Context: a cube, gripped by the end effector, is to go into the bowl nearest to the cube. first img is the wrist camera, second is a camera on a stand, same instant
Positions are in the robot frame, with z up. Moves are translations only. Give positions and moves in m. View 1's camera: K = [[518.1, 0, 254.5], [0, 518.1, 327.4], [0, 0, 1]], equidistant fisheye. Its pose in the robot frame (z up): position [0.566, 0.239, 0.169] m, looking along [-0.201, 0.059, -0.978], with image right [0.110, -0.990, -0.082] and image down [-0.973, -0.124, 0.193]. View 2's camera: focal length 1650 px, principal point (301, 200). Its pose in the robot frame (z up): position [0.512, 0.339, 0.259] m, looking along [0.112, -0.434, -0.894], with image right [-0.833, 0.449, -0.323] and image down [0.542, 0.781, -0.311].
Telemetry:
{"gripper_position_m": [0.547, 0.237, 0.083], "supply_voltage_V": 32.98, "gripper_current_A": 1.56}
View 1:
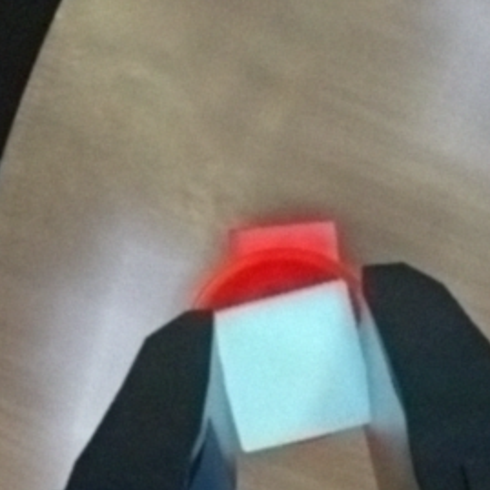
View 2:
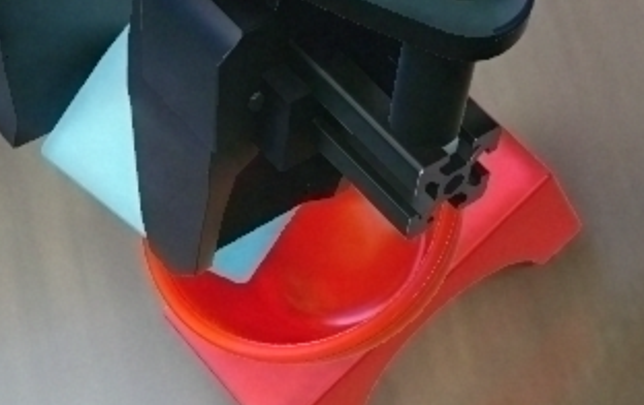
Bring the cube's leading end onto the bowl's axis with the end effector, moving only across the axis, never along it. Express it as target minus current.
[-0.003, 0.002, 0.000]
